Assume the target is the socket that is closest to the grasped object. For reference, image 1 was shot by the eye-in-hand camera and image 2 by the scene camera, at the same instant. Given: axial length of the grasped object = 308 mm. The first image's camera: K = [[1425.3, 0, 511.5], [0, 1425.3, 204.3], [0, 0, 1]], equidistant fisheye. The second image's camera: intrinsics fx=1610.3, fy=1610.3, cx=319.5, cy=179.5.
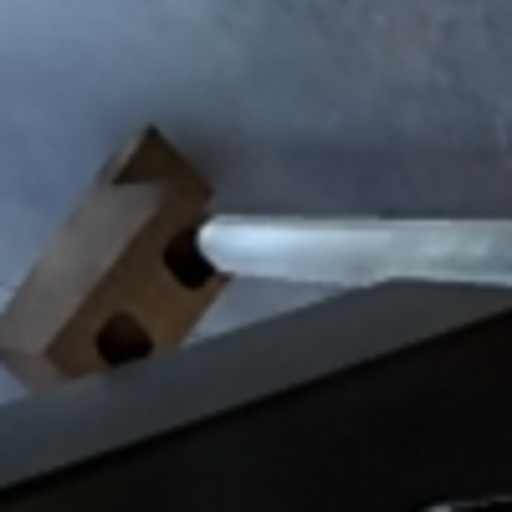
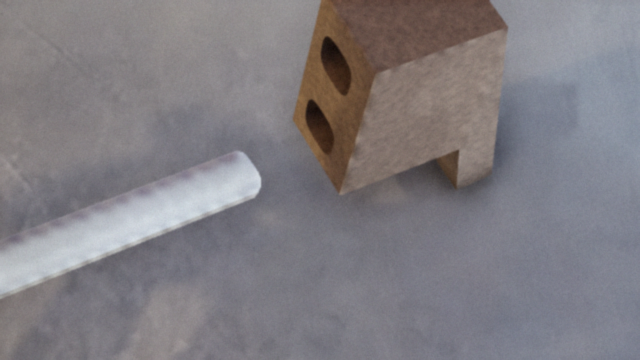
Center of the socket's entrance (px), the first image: (190, 258)
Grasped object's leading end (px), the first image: (222, 244)
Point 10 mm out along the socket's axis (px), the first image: (214, 258)
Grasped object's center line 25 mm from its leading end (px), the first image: (276, 244)
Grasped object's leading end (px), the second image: (249, 172)
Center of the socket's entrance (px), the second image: (319, 127)
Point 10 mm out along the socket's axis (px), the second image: (282, 141)
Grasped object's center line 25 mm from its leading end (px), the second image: (156, 210)
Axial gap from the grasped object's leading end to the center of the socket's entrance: 21.8 mm
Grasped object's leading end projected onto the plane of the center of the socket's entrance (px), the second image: (331, 141)
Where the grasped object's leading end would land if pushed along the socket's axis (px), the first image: (169, 246)
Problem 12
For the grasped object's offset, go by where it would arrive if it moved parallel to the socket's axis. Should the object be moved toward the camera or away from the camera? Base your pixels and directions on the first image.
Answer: away from the camera
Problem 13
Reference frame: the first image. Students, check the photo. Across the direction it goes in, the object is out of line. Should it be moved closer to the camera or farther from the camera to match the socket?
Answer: Farther
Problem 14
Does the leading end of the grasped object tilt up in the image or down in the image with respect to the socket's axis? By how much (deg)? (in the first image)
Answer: 0.7° up
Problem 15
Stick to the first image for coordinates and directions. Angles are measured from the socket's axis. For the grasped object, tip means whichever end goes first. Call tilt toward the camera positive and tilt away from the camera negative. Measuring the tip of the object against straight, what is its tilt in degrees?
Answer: -7.6°
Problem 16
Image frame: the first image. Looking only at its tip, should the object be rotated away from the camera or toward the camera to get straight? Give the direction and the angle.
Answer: Toward the camera, 7.6°
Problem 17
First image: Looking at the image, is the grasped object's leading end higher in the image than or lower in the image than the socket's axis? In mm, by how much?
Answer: 2.7 mm higher
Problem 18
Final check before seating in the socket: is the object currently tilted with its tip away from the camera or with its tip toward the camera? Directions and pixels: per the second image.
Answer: It is tilted with its tip 7.4° away from the camera.
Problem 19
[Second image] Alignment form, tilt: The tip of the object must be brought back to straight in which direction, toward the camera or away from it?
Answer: The tip must be brought back 7.4° toward the camera.
